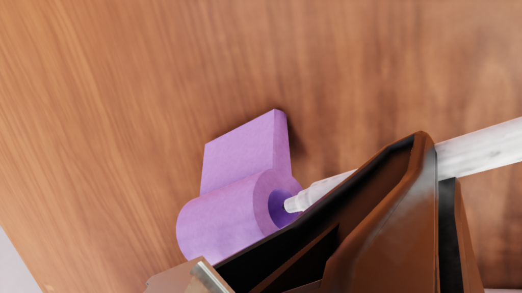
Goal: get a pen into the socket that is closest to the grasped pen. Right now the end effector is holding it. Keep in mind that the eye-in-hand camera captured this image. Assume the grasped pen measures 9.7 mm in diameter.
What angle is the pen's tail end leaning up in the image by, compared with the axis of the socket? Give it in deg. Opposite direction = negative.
-1

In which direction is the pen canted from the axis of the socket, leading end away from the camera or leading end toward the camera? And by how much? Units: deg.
0°

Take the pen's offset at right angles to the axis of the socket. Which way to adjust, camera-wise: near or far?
Far.

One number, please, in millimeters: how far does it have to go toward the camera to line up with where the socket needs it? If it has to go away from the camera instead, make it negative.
-5.1 mm

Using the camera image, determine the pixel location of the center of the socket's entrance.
(283, 209)

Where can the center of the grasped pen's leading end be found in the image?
(283, 207)

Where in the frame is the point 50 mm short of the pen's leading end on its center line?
(421, 167)

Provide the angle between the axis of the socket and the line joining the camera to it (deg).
49°

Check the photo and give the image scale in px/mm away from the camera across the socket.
1.9

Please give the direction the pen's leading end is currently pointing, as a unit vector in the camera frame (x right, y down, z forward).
[-0.69, 0.29, 0.66]

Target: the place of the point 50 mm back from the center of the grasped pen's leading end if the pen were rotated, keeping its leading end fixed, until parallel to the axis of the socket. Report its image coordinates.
(420, 164)

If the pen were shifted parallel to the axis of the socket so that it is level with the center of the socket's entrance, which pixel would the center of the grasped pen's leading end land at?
(273, 210)

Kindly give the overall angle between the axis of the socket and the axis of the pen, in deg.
1°
